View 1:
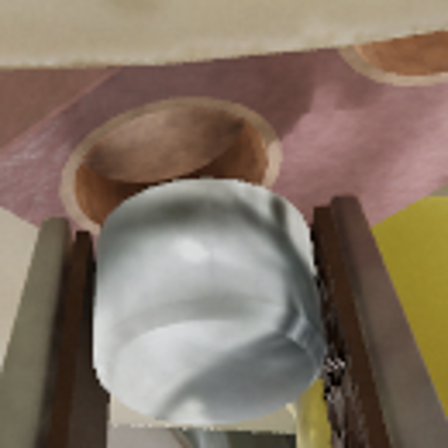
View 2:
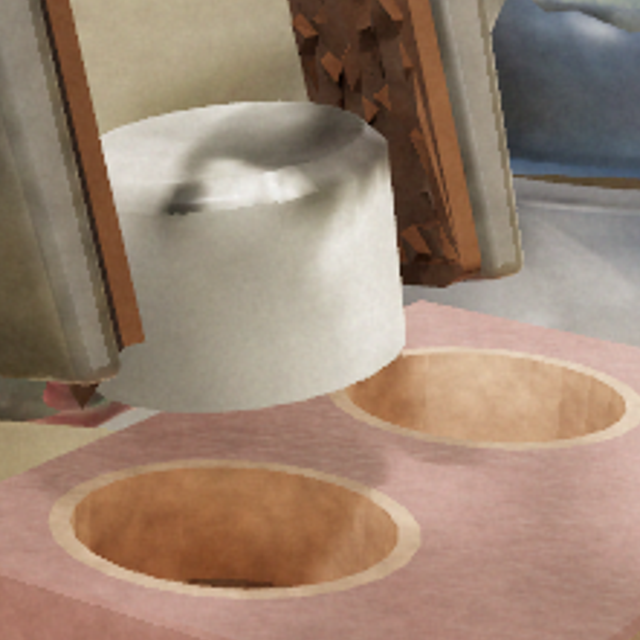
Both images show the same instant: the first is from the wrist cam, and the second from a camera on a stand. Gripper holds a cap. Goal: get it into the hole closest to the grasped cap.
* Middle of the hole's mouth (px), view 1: [172, 177]
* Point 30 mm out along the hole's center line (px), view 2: [249, 210]
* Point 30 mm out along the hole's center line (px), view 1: [215, 349]
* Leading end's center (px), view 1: [202, 246]
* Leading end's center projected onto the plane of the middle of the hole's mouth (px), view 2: [236, 510]
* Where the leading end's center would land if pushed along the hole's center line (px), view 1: [180, 162]
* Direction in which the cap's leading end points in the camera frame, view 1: [-0.01, -0.71, 0.71]
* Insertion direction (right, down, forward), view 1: [-0.17, -0.70, 0.69]
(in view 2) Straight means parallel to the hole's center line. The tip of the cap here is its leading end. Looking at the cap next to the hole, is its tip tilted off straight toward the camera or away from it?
Its tip is tilted off away from the camera.
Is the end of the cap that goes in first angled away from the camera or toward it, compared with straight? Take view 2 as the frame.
away
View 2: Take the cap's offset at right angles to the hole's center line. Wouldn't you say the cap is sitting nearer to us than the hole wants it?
No
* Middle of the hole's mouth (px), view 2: [234, 524]
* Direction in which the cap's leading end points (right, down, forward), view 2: [0.12, 0.92, 0.38]
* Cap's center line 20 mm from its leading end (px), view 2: [218, 141]
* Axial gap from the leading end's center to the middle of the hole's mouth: 16 mm
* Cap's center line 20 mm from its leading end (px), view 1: [210, 377]
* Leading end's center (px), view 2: [244, 351]
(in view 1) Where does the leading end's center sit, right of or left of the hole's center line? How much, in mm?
Right, 2 mm
